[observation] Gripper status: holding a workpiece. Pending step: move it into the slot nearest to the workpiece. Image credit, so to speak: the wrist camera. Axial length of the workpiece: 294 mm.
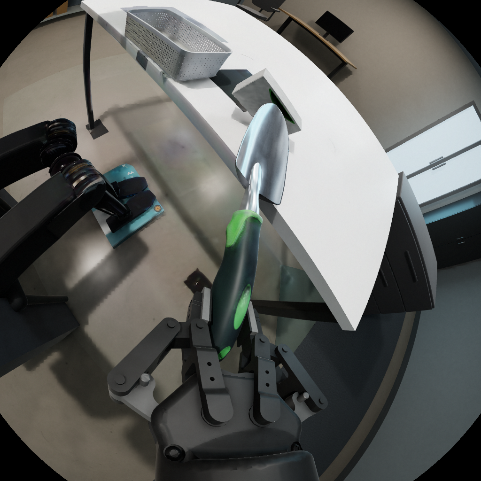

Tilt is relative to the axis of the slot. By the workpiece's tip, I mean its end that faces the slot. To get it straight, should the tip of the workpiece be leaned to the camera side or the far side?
Lean it 7.7° to the far side.
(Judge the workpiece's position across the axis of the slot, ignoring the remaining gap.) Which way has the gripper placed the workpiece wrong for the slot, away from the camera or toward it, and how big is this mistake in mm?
Toward the camera, 5.5 mm.
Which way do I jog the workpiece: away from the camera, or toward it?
away
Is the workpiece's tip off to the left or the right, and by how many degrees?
The right, 4.6°
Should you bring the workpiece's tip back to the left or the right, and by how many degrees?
The left, 4.6°
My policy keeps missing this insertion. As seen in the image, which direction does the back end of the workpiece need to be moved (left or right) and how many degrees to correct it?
Right, 4.6 degrees
